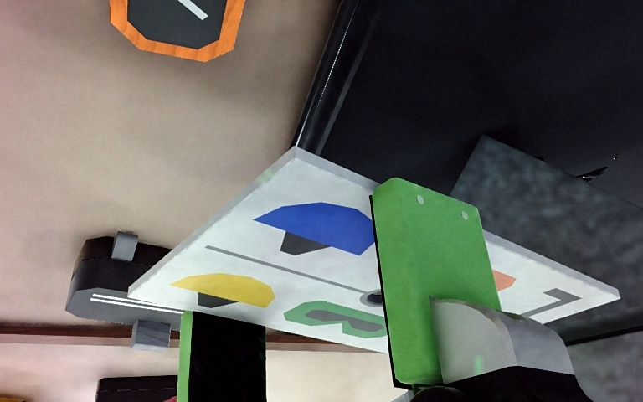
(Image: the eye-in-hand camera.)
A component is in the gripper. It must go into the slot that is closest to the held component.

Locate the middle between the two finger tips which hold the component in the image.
(303, 234)

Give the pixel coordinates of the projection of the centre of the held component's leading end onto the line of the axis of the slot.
(506, 315)

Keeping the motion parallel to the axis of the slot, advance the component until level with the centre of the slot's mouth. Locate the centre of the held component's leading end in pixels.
(539, 353)

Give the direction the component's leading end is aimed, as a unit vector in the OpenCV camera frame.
[0.79, 0.31, 0.54]

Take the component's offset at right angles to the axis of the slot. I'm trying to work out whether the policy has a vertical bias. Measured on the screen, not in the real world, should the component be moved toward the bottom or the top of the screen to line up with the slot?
Top

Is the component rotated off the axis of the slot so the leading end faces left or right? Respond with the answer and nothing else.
Right

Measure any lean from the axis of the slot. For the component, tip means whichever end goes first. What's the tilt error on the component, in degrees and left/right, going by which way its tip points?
18° right

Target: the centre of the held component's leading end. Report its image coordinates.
(509, 330)

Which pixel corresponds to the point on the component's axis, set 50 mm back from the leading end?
(397, 296)
